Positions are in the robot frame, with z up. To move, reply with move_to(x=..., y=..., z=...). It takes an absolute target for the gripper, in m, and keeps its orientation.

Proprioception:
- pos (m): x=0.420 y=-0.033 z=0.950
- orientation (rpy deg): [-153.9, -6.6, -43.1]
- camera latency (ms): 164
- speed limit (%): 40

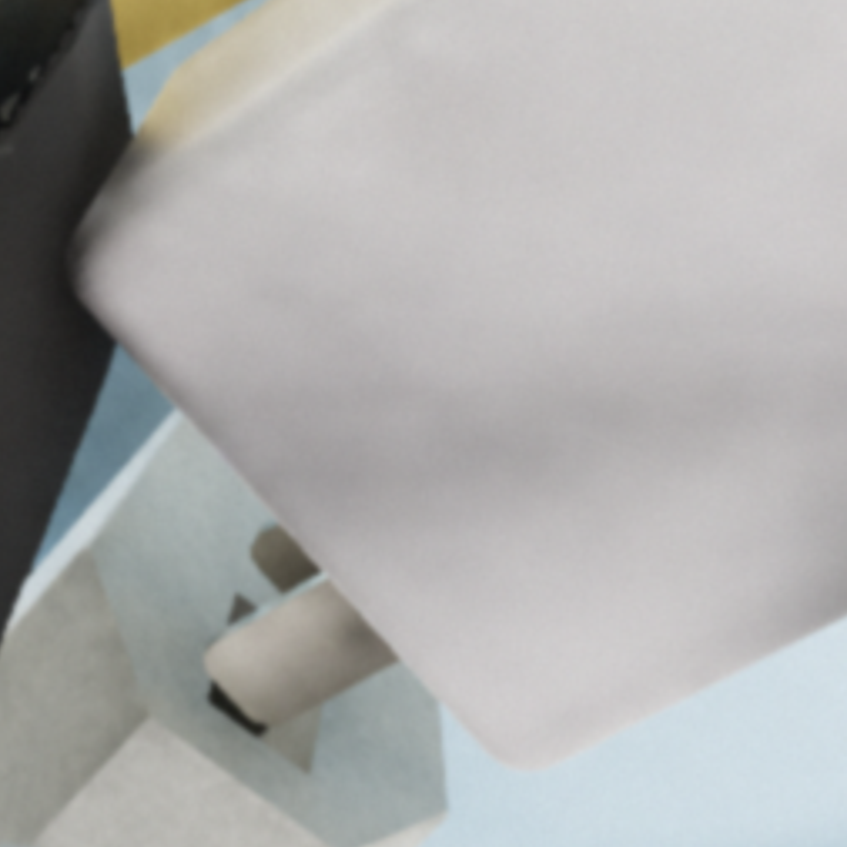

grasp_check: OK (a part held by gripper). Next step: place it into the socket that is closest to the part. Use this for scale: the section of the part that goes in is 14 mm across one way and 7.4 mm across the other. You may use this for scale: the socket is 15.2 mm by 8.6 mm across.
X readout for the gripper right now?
0.420 m
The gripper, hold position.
move_to(x=0.420, y=-0.033, z=0.950)
